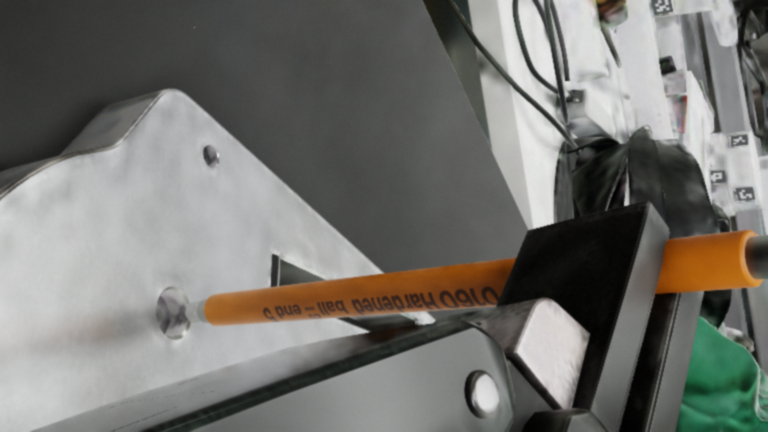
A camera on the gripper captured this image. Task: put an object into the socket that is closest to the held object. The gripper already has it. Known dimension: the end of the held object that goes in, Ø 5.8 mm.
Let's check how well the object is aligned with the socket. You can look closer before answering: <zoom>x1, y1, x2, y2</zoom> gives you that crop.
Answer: <zoom>140, 230, 310, 400</zoom>
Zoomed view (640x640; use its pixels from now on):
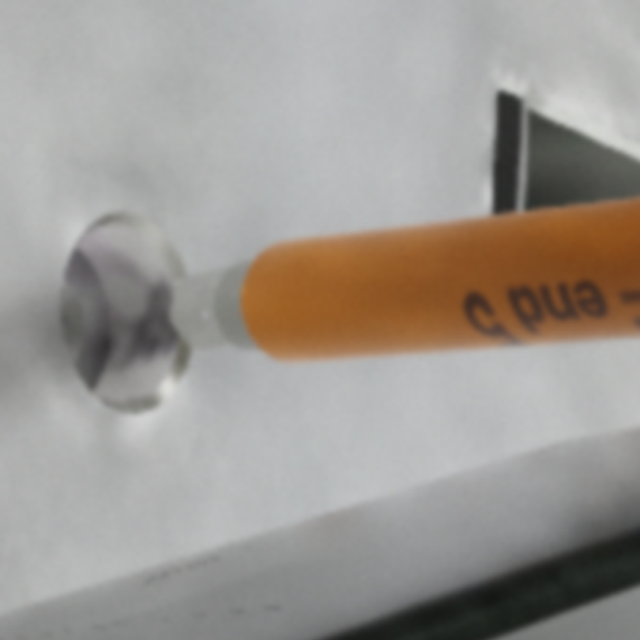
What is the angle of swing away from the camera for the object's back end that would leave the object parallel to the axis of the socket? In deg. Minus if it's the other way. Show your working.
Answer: If it were straight, the object would be seen about 51° from end-on
It's seen about 31° from end-on
Its back end leans 51 - 31 = 20° closer to the camera, so its leading end points farther from the camera
So: 20
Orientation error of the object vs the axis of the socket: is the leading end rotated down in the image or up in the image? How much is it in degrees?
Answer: Up, 1°
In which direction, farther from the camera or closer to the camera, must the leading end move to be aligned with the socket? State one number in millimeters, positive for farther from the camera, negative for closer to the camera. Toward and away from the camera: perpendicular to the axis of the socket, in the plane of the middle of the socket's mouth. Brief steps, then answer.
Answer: Leading end at (195, 310), socket at (129, 312)
Gap along the axis ≈ 5.0 mm
Pushed straight in, it lands at (135, 319)
Its miss has a component of 5.4 px farther from the camera
Scale that way ≈ 10.08 px/mm
Offset = 5.4 / 10.08 = 0.5 mm
So: -0.5
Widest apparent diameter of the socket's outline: 183 px
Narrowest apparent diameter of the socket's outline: 119 px
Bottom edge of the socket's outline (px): (140, 404)
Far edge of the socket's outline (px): (187, 304)
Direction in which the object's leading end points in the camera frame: [-0.68, 0.13, 0.72]
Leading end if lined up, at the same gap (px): (189, 304)
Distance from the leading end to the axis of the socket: 0.7 mm
